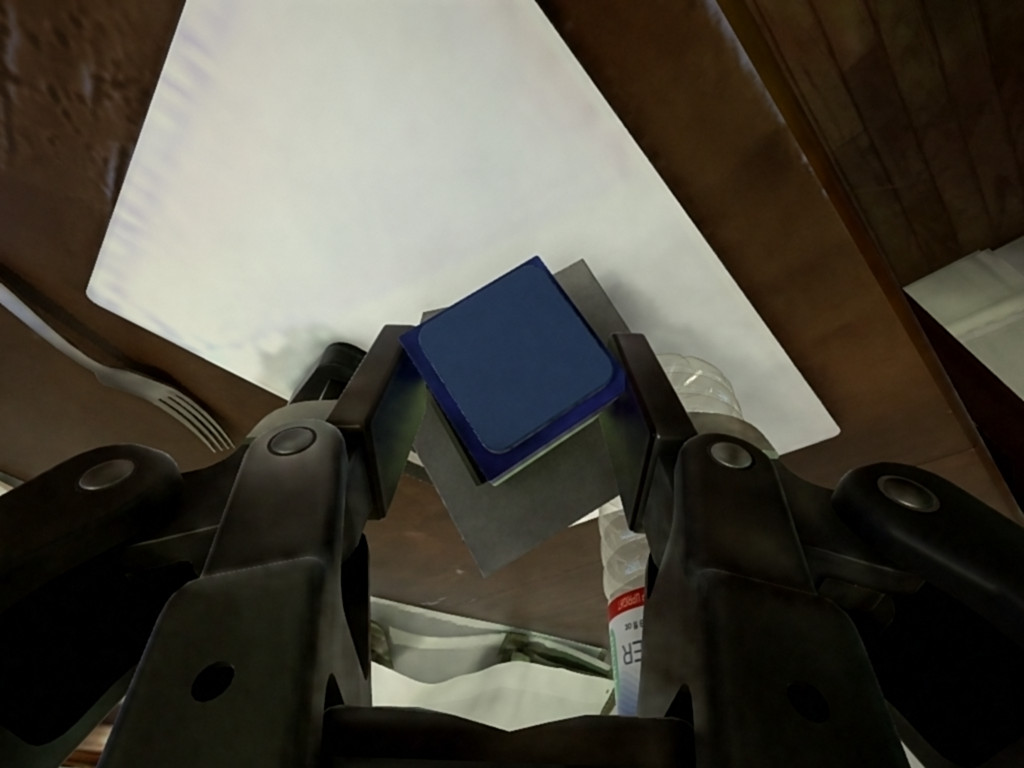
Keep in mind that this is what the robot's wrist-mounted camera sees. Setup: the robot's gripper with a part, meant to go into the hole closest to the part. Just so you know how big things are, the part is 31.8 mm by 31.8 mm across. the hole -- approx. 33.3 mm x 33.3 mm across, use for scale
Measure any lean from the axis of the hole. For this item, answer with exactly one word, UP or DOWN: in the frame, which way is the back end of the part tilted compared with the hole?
UP
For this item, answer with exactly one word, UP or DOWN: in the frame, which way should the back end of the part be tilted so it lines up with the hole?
DOWN
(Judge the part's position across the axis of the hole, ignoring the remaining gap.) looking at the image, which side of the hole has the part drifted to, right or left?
right
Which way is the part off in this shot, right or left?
It's off to the right.
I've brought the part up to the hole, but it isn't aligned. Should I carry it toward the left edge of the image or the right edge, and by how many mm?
The left edge, 3 mm
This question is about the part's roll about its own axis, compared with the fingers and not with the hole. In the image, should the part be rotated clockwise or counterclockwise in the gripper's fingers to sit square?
clockwise
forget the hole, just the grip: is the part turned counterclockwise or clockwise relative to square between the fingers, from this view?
counterclockwise
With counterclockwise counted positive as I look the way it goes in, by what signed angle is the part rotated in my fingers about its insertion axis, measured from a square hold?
35°
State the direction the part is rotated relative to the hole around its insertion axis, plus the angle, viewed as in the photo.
counterclockwise, 3°
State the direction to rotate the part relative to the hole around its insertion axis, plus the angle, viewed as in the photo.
clockwise, 3°
